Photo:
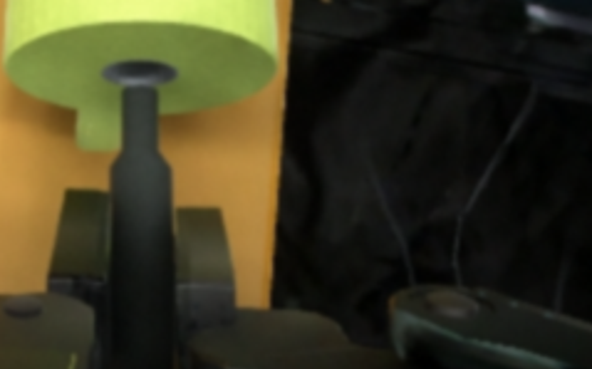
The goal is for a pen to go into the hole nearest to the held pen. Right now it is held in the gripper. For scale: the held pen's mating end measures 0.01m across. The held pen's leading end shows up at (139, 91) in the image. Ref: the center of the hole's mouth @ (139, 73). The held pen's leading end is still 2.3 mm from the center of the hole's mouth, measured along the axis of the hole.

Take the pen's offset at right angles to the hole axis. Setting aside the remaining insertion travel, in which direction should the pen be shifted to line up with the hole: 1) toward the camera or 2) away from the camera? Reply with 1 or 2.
1

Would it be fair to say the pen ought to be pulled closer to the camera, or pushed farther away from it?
pulled

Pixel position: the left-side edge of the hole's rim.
(104, 73)

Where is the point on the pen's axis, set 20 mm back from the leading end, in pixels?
(140, 215)

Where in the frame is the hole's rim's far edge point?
(139, 85)

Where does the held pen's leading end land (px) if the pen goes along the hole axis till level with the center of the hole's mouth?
(139, 77)
